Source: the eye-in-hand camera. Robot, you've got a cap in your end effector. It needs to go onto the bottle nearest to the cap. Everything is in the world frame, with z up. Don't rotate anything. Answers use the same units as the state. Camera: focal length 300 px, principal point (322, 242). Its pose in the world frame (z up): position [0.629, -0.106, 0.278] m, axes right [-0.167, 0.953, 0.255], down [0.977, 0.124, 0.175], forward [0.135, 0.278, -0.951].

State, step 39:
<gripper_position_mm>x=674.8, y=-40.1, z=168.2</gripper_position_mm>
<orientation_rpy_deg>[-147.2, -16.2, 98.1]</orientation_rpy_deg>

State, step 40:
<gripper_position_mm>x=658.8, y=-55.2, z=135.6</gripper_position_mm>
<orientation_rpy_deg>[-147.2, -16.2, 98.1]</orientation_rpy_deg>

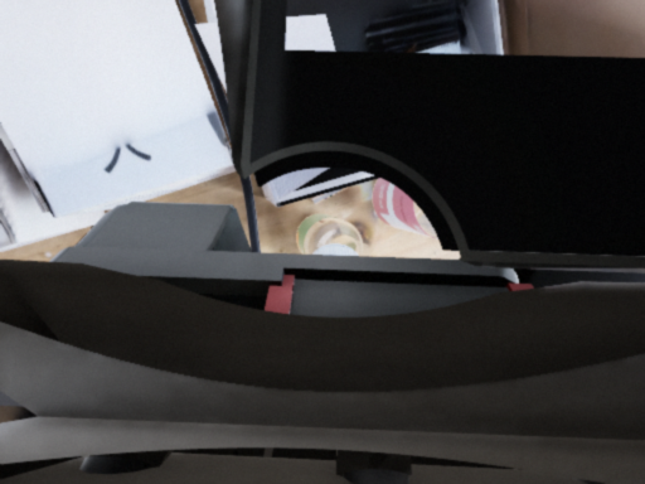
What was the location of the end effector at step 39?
x=674.8, y=-40.1, z=168.2
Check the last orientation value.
[-147.2, -16.2, 98.1]
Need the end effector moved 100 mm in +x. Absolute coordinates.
x=758.8, y=-55.2, z=135.6
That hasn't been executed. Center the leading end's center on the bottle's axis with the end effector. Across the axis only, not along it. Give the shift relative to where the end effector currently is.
x=-2.6, y=21.8, z=0.0
